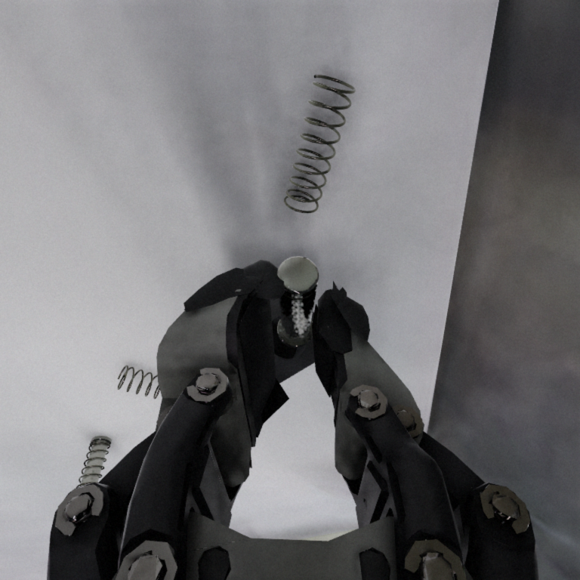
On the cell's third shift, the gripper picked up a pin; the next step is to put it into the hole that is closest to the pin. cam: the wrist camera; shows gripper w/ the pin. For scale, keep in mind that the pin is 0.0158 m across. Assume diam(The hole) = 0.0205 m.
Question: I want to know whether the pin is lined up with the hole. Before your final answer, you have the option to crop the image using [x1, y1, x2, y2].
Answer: [240, 270, 390, 420]
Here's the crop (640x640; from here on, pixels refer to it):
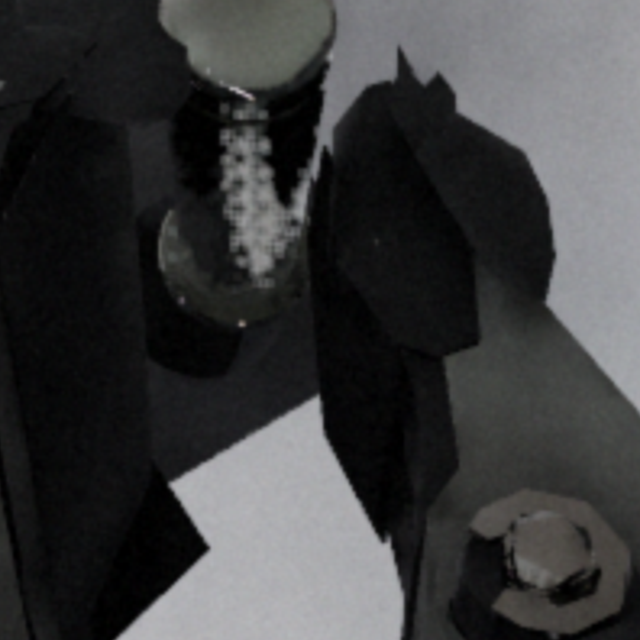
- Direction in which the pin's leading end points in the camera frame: [0.00, 0.38, 0.93]
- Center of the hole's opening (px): [201, 283]

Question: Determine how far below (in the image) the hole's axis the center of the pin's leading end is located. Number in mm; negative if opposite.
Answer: -0.2
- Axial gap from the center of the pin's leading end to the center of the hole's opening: 12.3 mm
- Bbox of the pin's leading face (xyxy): [159, 181, 314, 332]
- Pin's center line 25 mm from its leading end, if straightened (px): [321, 189]
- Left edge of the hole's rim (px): [109, 277]
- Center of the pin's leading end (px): [237, 255]

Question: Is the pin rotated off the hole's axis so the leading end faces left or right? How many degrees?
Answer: 16° right
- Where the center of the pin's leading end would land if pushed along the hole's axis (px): [204, 281]

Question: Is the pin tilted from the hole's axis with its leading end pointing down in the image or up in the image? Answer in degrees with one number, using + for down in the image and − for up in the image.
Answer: 2
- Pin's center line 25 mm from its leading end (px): [240, 177]
